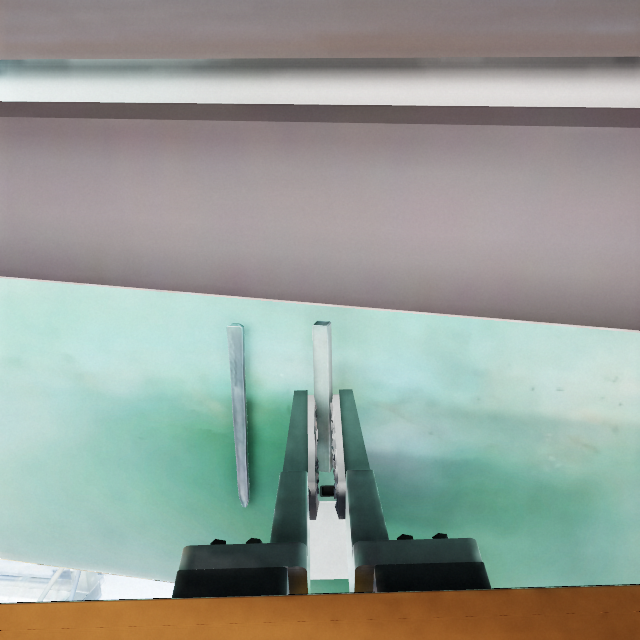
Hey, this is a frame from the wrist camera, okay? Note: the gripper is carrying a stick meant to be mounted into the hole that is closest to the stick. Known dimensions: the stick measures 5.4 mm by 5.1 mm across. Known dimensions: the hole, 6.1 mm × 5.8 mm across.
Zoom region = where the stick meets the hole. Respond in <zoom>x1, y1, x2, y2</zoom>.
<zoom>260, 380, 400, 520</zoom>
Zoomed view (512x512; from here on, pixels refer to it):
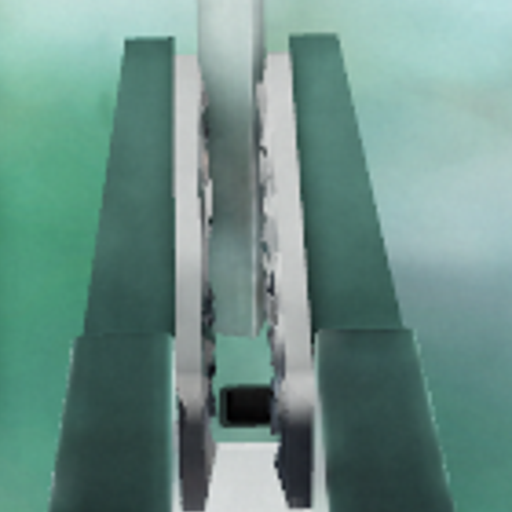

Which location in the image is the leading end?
(238, 322)

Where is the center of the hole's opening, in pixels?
(256, 405)

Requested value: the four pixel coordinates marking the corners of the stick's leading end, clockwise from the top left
(219, 303), (271, 310), (256, 341), (203, 333)

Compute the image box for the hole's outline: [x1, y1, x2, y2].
[226, 388, 288, 423]

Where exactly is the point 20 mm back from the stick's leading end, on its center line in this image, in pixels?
(233, 128)

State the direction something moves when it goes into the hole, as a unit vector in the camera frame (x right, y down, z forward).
[0.03, 0.97, 0.25]

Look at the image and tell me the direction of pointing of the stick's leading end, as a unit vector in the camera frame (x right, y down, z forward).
[0.02, 0.95, 0.30]

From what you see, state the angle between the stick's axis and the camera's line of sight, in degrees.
59

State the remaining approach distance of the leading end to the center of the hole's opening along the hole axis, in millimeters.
9 mm

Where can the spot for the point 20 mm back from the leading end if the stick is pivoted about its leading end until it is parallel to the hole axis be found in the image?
(232, 123)

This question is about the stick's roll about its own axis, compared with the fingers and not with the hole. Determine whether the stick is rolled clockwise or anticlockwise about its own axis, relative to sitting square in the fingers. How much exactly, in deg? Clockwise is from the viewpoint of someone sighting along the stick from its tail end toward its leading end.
Hard to tell from this view: probably between 20° clockwise and 8° anticlockwise. I'd look again from closer, or from another side.

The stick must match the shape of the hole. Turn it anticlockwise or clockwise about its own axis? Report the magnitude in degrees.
Unclear from this view: probably between 2° clockwise and 26° anticlockwise. A closer look or another angle would help.

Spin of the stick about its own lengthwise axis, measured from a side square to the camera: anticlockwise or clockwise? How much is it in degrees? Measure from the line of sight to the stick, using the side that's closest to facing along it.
Hard to tell from this view: probably between 31° clockwise and 3° clockwise. A closer look or another angle would help.

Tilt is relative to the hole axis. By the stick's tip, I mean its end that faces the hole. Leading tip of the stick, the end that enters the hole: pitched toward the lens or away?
Away

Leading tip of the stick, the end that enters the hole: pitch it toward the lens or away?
Toward the lens
